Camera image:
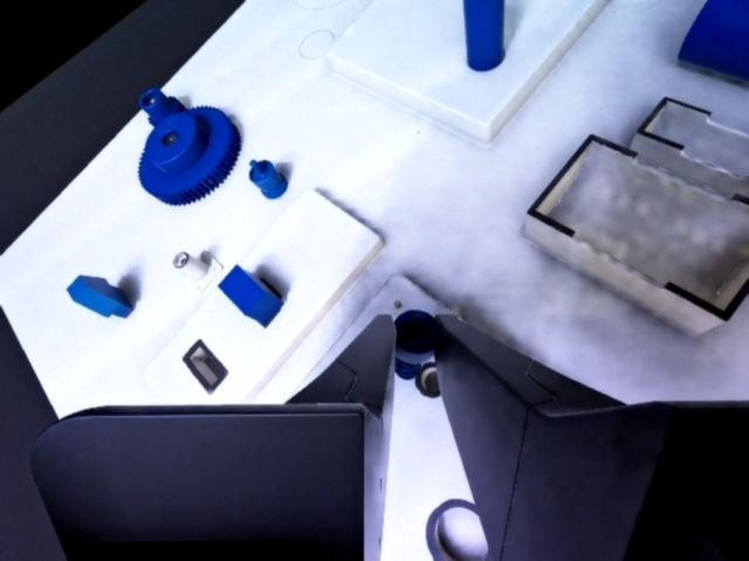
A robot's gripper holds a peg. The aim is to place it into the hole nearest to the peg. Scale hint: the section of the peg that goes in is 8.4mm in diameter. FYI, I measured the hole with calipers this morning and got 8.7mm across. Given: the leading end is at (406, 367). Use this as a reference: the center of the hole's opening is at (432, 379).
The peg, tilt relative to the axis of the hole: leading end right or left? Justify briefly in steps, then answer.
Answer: Leading end at (406, 367)
20 mm back along its center line: (412, 344)
If it were straight, that would be at (391, 357)
The difference has a component of 20.4 px right
At about 3.53 px/mm, that's 20.4 / 3.53 = 5.8 mm
Its rear end leans asin(5.8 / 20) = 17° that way, so its leading end points left
=> Left

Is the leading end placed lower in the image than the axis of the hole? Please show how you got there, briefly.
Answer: Leading end at (406, 367), hole at (432, 379)
Gap along the axis ≈ 18.9 mm
Pushed straight in, it lands at (417, 375)
Its miss has a component of 5.1 px toward the top of the picture
Scale that way ≈ 2.81 px/mm
Offset = 5.1 / 2.81 = 1.8 mm
=> No

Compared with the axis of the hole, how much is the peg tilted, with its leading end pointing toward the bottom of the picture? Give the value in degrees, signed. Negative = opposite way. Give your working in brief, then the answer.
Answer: Leading end at (406, 367)
20 mm back along its center line: (412, 344)
If it were straight, that would be at (391, 357)
The difference has a component of 12.7 px toward the top of the picture
At about 3.6 px/mm, that's 12.7 / 3.6 = 3.5 mm
Its rear end leans asin(3.5 / 20) = 10° that way, so its leading end points toward the bottom of the picture
=> 10
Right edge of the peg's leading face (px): (419, 368)
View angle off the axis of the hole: 10°
